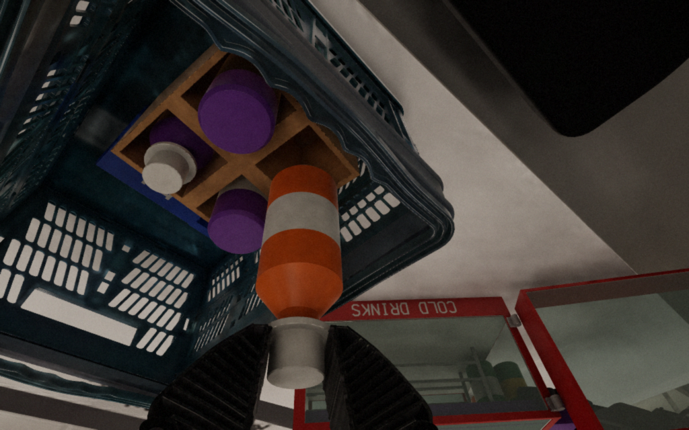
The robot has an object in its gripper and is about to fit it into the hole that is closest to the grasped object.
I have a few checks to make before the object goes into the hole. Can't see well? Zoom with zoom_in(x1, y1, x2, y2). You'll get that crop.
zoom_in(70, 0, 500, 430)
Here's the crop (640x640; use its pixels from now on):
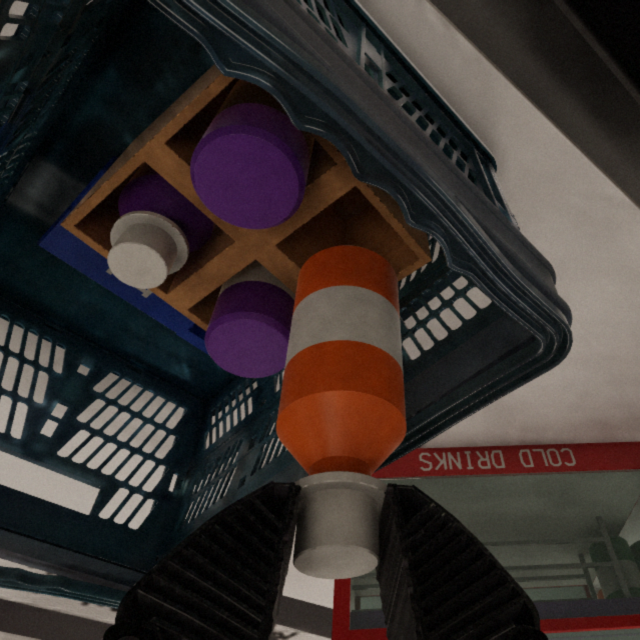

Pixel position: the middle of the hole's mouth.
(349, 252)

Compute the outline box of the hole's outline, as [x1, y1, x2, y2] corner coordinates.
[274, 184, 420, 309]

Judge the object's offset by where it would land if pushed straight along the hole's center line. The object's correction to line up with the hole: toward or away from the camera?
Away

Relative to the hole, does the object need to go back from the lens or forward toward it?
Back from the lens, 3 mm.

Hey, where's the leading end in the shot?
(348, 280)

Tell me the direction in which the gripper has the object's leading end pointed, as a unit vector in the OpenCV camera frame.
[-0.05, -0.70, 0.71]

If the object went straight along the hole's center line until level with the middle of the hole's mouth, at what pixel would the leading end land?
(350, 245)

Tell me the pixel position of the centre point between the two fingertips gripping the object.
(338, 519)

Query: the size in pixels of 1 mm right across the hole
2.2

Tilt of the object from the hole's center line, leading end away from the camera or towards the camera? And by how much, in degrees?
Towards, 5°

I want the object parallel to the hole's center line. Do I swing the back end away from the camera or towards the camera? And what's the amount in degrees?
Towards, 5°
